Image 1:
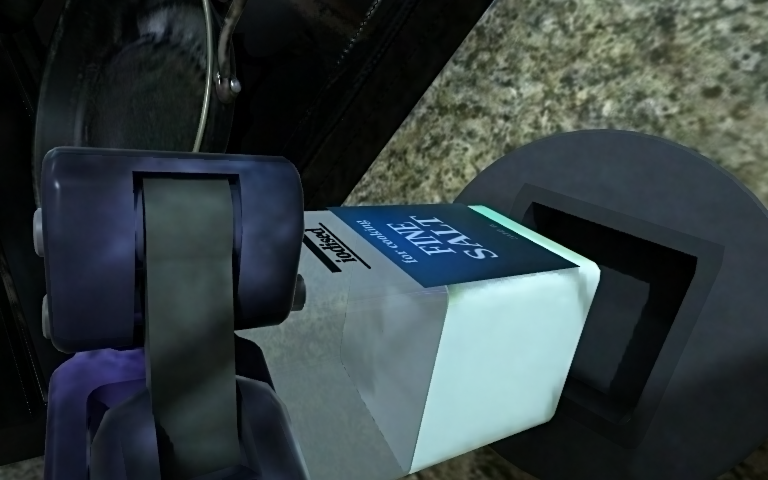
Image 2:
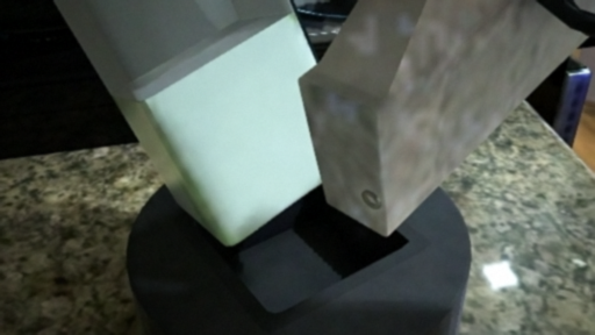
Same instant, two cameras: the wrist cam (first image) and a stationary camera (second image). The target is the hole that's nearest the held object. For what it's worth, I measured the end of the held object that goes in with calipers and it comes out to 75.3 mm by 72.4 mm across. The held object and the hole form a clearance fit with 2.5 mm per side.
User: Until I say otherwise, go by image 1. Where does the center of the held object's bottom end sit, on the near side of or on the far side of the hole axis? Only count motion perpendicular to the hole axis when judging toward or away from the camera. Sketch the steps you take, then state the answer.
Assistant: Image 1: leading end at (515, 306), hole at (574, 307)
Image 2: leading end at (263, 182), hole at (298, 231)
Let g be the gap along the axis, d the offset away from image 1's camera, and s the offset downward in image 1
s ≈ -4.2 mm
In image 1 it looks 24.7 mm out along the axis: 0.26 g + 0.96 d + 0.03 s = 24.7
In image 2 it looks 24.0 mm out along the axis: 0.75 g + 0.27 d - 0.61 s = 24.0
Solving: g = 21.4 mm, d = 20.1 mm
So: far side
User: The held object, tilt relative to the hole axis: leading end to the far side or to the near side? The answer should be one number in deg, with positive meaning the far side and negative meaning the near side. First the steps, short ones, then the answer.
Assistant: If it were straight, the held object would be seen about 21° from end-on
It's seen about 45° from end-on
Its tail end leans 45 - 21 = 24° to the far side, so its leading end points to the near side
So: -24
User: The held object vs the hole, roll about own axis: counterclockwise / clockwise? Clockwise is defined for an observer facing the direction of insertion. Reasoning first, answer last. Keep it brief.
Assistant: Across its leading end, its midline runs from (496, 373) to (536, 230)
Matched to the hole, that would run from (498, 375) to (533, 229)
So it's rolled about 2° clockwise
So: clockwise
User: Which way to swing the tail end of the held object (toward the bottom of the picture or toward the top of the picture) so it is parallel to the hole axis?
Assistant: up
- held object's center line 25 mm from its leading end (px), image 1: (473, 314)
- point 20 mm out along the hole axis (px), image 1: (561, 309)
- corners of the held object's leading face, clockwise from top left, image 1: (481, 203), (606, 265), (553, 423), (451, 334)
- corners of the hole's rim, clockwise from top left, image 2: (189, 220), (318, 165), (412, 242), (272, 316)
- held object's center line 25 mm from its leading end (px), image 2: (241, 140)
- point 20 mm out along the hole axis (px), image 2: (297, 199)
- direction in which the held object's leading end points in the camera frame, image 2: [0.40, 0.80, 0.44]
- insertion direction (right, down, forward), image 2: [0.02, 0.81, 0.59]
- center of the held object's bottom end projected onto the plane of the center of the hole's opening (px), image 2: (265, 216)
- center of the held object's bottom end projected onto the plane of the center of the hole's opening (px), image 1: (531, 304)
